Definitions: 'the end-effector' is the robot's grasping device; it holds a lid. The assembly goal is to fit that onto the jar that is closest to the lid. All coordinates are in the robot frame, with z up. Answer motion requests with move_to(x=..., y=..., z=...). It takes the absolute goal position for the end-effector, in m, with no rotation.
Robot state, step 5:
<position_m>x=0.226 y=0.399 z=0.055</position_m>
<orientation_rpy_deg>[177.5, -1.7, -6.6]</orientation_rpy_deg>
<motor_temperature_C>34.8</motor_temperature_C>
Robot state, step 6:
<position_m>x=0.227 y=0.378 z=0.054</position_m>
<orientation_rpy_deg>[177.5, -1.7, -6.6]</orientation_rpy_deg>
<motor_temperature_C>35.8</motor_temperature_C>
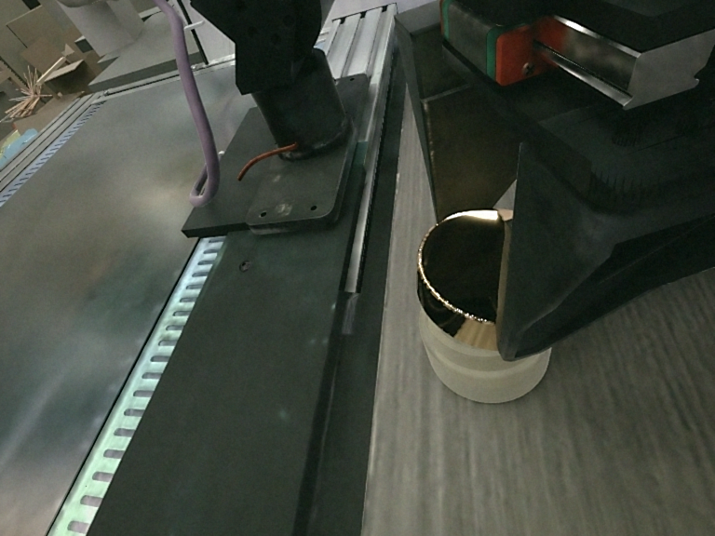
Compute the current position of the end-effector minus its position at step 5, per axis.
x=0.001 y=-0.021 z=-0.001
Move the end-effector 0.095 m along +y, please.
move_to(x=0.227, y=0.473, z=0.054)
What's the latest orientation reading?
[177.5, -1.7, -6.6]
